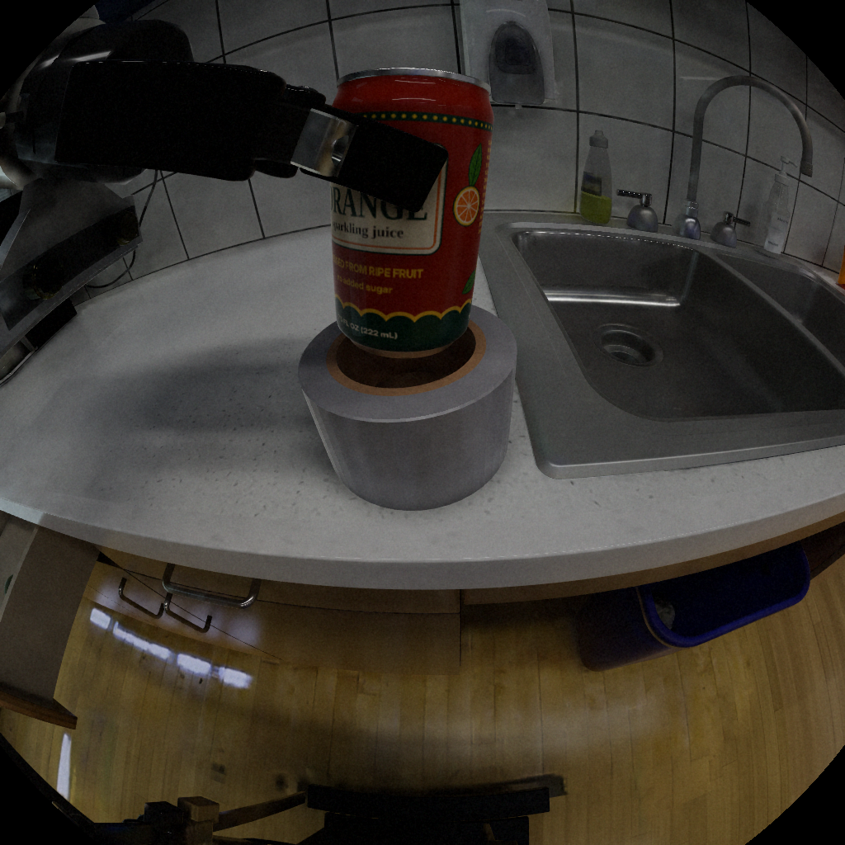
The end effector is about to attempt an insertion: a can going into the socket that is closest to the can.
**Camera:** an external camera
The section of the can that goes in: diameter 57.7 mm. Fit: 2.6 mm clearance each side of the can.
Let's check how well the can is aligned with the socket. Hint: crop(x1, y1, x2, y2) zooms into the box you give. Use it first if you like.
crop(140, 40, 570, 470)
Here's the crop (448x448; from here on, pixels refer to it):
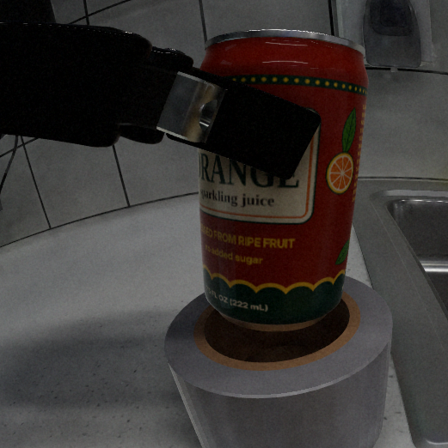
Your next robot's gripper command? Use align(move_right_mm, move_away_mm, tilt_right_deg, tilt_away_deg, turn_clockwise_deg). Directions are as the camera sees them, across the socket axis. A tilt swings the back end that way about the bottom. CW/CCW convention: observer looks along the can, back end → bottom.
align(0.3, -2.9, -8, -1, 0)
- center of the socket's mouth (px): (275,316)
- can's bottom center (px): (273,302)
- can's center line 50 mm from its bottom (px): (277,187)
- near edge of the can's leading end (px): (277,333)
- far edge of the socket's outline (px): (271,284)
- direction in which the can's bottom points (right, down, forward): [-0.05, 0.74, 0.68]
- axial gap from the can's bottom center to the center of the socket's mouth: 5.4 mm
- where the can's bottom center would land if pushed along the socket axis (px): (274,313)
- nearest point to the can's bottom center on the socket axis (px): (274,305)
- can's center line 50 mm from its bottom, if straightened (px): (257,189)
